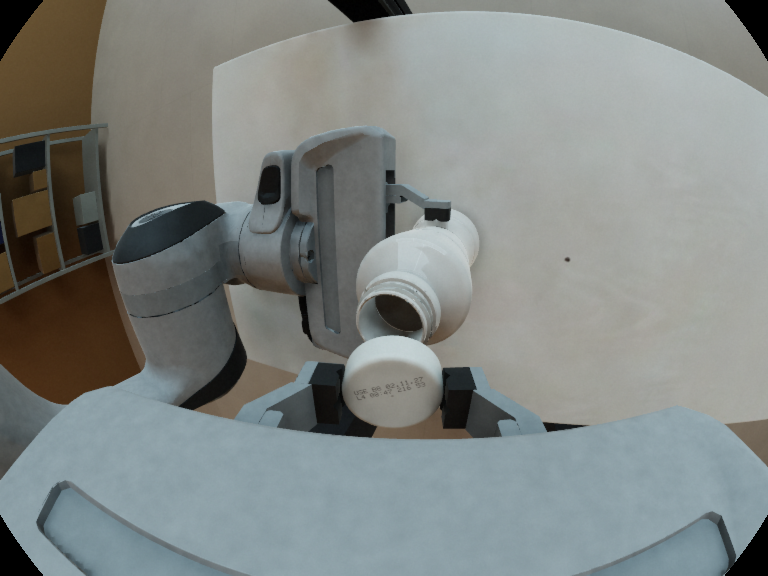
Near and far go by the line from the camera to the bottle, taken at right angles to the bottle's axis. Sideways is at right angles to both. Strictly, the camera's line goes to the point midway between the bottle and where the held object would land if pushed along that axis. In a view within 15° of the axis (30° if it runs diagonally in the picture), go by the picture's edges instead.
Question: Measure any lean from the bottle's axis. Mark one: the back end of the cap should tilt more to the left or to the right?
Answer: left
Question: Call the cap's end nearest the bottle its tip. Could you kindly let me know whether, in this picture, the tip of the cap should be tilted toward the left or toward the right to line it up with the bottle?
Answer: The tip should be tilted toward the right.
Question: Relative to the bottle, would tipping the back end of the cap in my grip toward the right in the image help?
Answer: No
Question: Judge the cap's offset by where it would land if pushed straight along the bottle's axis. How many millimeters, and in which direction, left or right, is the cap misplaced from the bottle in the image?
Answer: 11.9 mm, right
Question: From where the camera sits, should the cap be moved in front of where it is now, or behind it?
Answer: in front
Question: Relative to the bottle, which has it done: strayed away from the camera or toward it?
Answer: away
